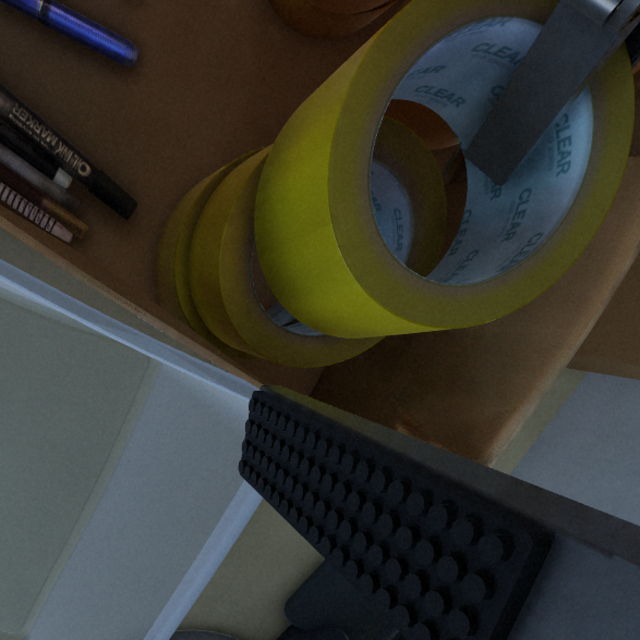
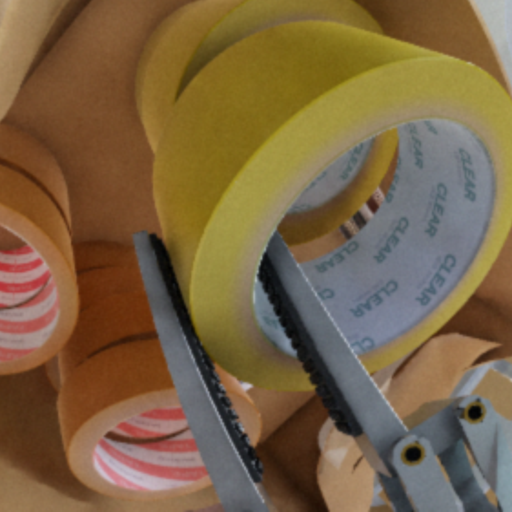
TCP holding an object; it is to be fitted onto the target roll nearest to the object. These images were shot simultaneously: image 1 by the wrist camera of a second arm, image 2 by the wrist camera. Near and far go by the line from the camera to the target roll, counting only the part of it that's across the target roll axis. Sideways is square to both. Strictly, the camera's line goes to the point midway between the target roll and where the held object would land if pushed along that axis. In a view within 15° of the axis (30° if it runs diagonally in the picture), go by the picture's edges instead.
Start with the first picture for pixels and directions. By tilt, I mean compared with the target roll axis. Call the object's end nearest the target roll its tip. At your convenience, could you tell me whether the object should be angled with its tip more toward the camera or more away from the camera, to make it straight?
Away
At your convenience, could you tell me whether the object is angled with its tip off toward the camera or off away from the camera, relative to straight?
Toward
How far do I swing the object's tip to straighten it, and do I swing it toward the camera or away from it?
4°, away from the camera
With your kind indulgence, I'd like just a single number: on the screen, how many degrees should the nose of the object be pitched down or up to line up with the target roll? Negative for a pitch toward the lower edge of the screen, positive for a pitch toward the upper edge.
+8°
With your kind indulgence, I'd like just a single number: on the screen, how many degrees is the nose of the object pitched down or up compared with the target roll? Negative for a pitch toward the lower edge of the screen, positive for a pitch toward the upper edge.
-8°
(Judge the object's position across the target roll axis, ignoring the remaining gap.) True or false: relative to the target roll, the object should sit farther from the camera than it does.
False
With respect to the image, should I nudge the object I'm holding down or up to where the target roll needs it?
down
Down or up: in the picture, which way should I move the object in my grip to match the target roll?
down
